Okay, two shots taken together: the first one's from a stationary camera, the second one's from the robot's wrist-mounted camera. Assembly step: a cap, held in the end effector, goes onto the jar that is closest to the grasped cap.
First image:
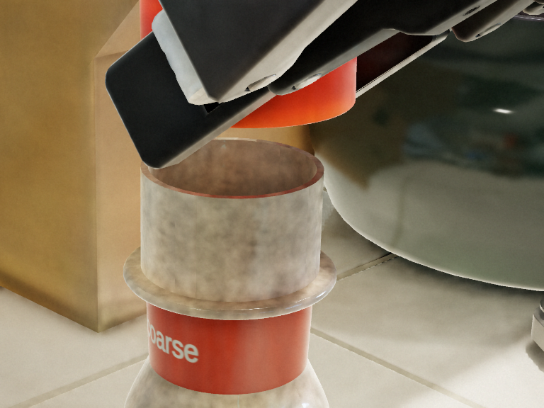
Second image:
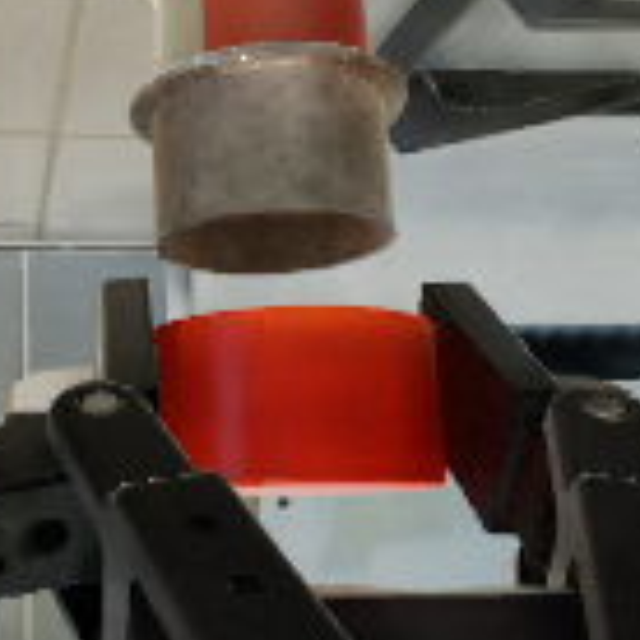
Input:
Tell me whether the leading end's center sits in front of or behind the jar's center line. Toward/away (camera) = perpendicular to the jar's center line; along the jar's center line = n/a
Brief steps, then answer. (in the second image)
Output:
The second image: leading end at [285, 332], jar at [274, 245]
The first image: leading end at [248, 99], jar at [232, 166]
Let g be the gap along the axis, d the offset away from the second image's camera, and s the offset to the right in the second image
s ≈ 0.8 mm
In the second image it looks 13.4 mm out along the axis: 0.96 g + 0.28 d = 13.4
In the first image it looks 2.9 mm across the axis (right is positive): -0.88 d - 0.47 s = 2.9
Solving: g = 15.0 mm, d = -3.7 mm
Final answer: In front
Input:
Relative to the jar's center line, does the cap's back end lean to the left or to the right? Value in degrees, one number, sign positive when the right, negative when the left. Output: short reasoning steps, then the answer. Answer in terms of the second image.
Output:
Leading end at [285, 332]
20 mm back along its center line: [292, 466]
If it were straight, that would be at [295, 465]
The difference has a component of 2.4 px to the left
At about 6.92 px/mm, that's 2.4 / 6.92 = 0.3 mm
Its back end leans asin(0.3 / 20) = 1° that way, so its leading end points to the right
Final answer: -1
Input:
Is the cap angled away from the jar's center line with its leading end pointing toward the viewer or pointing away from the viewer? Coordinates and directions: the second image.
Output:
Toward
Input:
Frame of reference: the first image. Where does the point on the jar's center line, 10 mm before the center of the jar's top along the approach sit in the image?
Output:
[233, 119]
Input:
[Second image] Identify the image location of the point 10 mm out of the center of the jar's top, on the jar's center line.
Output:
[278, 306]
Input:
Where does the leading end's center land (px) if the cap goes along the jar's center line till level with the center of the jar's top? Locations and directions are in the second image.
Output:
[279, 237]
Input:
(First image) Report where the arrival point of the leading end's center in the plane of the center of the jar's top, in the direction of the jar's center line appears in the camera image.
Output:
[246, 170]
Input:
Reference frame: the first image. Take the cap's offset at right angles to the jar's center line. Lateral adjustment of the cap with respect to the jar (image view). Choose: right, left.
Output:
Left
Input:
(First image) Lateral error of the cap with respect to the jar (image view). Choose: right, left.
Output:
Right
